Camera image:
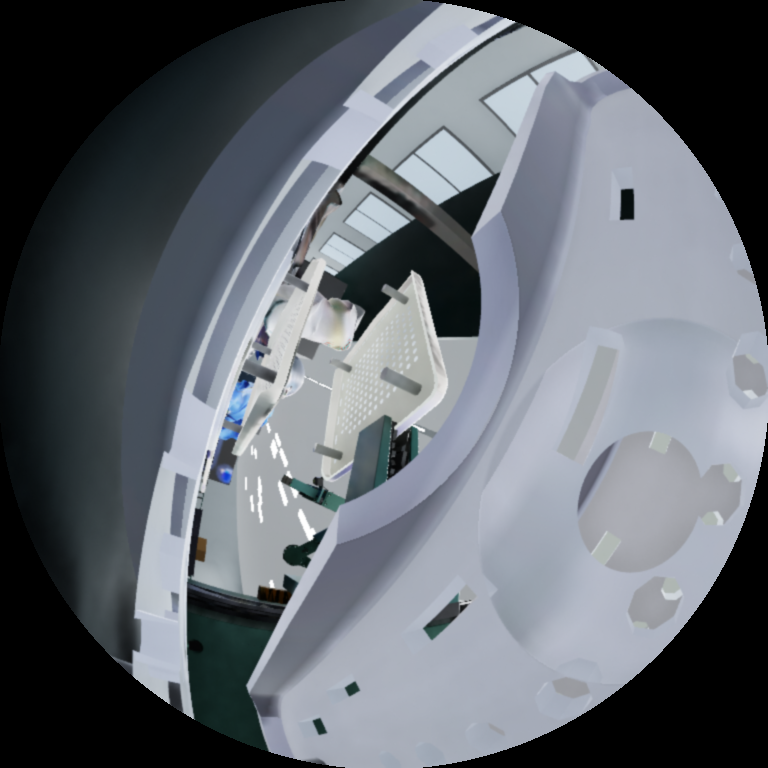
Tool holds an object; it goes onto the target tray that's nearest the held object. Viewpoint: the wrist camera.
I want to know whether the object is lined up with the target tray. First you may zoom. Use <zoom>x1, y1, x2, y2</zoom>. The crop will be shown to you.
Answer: <zoom>140, 80, 610, 550</zoom>
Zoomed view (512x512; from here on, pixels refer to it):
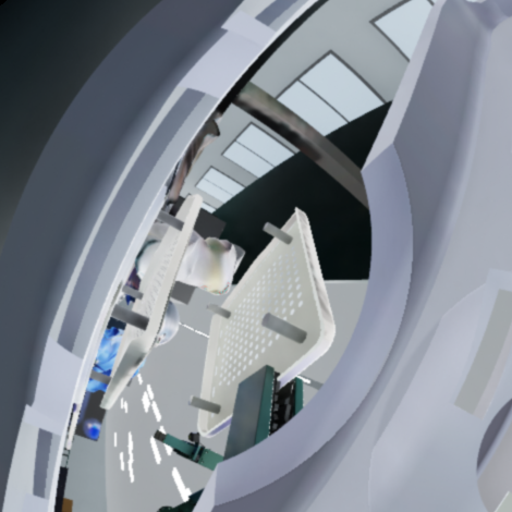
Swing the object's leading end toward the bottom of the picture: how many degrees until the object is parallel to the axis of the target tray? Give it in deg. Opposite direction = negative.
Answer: 0
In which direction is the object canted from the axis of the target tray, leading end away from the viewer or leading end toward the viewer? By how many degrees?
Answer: 5 deg away
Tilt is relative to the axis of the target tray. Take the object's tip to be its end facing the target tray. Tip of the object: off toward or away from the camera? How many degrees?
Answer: Away, 5°
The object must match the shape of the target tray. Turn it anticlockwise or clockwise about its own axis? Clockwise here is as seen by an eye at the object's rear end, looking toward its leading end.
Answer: anticlockwise
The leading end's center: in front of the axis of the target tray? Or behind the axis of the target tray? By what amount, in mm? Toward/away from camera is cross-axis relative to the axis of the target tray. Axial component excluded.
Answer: Can't tell exactly from this view: somewhere between 38.0 mm in front and 13.0 mm in front. A closer look or another angle would help.
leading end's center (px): [227, 310]
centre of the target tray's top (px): [149, 305]
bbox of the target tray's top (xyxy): [109, 192, 207, 412]
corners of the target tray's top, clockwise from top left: [207, 192], [161, 339], [109, 412], [145, 292]
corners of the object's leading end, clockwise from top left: [268, 220], [270, 320], [187, 407], [206, 305]
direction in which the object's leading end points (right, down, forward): [-0.83, -0.38, -0.41]
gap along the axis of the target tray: 39.2 mm
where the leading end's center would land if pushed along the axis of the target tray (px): [167, 282]
